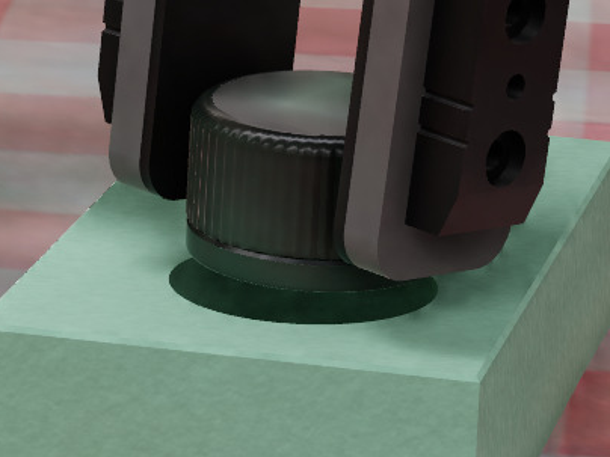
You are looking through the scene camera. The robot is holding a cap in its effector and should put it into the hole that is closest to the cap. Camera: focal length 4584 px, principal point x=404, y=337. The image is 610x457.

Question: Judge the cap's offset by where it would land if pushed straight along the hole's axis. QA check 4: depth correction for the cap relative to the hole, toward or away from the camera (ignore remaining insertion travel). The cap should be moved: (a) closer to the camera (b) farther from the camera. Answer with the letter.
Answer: a

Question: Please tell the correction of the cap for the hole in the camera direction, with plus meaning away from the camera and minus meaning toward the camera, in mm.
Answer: -1.1 mm

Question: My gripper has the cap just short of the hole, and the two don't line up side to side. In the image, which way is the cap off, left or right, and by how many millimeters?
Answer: Right, 1.3 mm
